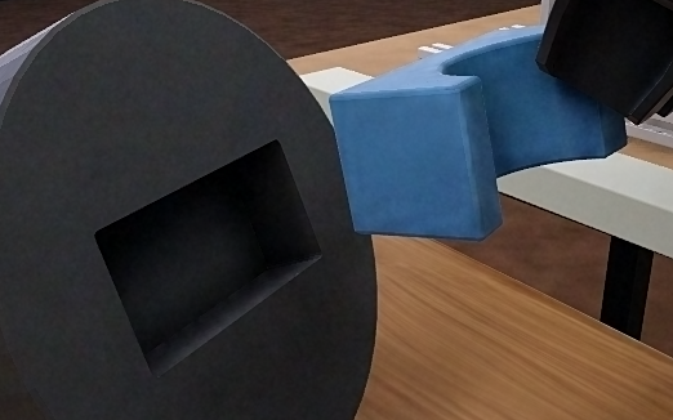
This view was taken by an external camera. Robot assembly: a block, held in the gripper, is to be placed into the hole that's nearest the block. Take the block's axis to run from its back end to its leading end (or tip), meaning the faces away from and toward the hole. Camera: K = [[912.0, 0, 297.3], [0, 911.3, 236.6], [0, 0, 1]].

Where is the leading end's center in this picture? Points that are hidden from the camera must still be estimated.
(428, 124)
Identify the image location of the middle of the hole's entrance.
(222, 246)
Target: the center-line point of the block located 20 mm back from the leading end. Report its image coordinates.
(505, 118)
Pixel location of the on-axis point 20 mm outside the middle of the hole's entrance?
(290, 228)
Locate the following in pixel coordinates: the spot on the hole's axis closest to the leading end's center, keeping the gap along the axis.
(359, 210)
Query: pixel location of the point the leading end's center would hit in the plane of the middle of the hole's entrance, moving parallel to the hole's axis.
(301, 165)
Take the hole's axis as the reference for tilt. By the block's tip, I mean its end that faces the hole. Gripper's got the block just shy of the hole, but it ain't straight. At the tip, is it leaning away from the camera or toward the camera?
Away
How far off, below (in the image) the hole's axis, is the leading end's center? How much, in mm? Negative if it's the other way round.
-13.0
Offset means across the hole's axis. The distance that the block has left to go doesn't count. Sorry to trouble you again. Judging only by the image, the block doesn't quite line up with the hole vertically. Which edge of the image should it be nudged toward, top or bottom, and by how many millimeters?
Bottom, 13.0 mm
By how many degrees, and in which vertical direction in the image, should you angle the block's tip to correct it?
11.2° down
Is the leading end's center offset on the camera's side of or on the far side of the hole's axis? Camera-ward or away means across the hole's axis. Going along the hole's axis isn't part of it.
far side
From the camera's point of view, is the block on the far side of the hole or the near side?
The far side
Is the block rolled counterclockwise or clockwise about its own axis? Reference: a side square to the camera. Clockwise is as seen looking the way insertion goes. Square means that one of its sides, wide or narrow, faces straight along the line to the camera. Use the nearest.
counterclockwise
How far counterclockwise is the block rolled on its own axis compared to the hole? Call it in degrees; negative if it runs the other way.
-1.6
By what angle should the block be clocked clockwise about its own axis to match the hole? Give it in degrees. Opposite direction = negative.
-1.6
